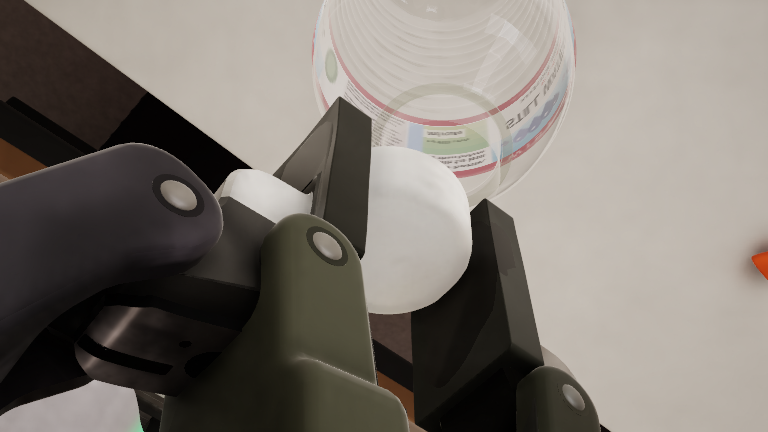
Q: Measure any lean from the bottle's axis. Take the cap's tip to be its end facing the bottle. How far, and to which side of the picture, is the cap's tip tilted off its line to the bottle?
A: 5° to the left
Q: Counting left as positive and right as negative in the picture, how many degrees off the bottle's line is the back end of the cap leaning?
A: -5°
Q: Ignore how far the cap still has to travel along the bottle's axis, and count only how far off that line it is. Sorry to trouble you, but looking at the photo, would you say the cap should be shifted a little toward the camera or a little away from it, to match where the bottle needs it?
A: toward
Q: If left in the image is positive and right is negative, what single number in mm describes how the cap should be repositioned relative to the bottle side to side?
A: -8.2 mm
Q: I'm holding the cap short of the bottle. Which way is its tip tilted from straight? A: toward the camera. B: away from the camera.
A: A
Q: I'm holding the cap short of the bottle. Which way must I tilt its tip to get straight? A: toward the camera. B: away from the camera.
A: B
